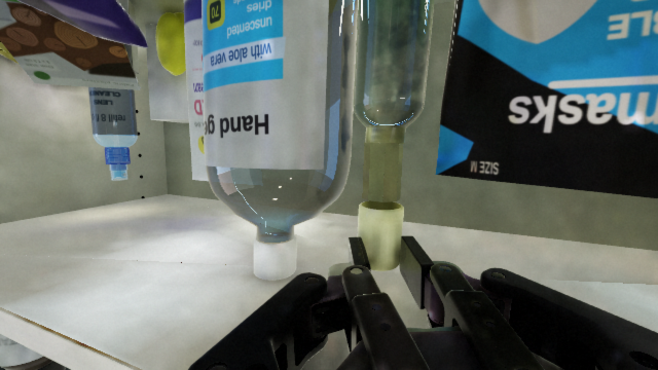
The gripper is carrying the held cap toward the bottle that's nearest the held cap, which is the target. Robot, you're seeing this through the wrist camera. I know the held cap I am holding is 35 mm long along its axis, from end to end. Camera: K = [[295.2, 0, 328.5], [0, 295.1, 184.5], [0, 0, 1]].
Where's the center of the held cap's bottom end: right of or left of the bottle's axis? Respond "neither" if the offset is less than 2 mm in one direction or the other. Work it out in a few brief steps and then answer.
Leading end at (381, 204), bottle at (381, 198)
Gap along the axis ≈ 3.5 mm
Pushed straight on, it lands at (381, 198)
Its miss has a component of 0.5 px right
Scale that way ≈ 1.82 px/mm
Offset = 0.5 / 1.82 = 0.3 mm
Final answer: neither

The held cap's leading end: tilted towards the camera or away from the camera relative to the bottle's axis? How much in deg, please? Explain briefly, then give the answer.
Leading end at (381, 204)
30 mm back along its center line: (379, 255)
If it were straight, that would be at (378, 256)
The difference has a component of 0.8 px away from the camera
At about 0.64 px/mm, that's 0.8 / 0.64 = 1.2 mm
Its rear end leans asin(1.2 / 30) = 2° that way, so its leading end points towards the camera
Final answer: Towards, 2°

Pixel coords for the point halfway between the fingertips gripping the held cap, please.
(379, 252)

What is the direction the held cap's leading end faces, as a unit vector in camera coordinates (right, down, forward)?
[0.01, -0.98, -0.18]
